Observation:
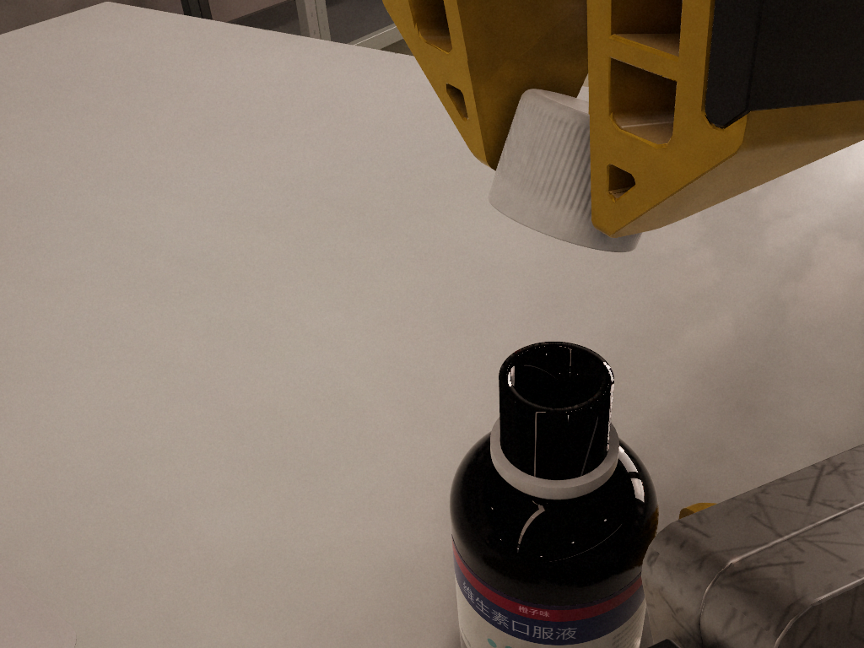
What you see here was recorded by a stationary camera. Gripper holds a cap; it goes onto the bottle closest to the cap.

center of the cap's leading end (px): [561, 220]
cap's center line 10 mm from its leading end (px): [581, 166]
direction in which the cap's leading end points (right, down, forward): [-0.28, 0.88, 0.38]
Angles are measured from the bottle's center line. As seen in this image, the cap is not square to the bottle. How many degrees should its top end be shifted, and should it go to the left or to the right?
18 degrees, to the left
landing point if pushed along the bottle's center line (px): [556, 377]
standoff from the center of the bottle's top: 36.3 mm
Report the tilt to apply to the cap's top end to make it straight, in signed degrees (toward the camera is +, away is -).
+16°
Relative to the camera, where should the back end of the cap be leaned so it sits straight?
Toward the camera
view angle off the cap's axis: 78°
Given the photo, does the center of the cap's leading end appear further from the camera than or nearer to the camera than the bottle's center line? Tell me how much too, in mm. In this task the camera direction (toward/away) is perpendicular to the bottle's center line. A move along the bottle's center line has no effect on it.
nearer, 0.4 mm
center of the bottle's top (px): [555, 376]
